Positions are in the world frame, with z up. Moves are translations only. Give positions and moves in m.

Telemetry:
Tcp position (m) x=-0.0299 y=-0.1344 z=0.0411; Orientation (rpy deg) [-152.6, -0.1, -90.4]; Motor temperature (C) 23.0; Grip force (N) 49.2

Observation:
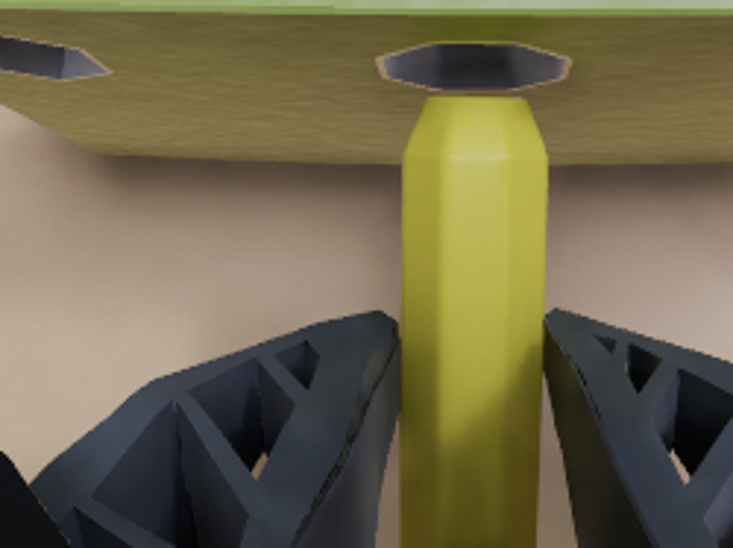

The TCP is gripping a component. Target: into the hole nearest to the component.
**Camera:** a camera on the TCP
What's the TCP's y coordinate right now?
-0.1344 m
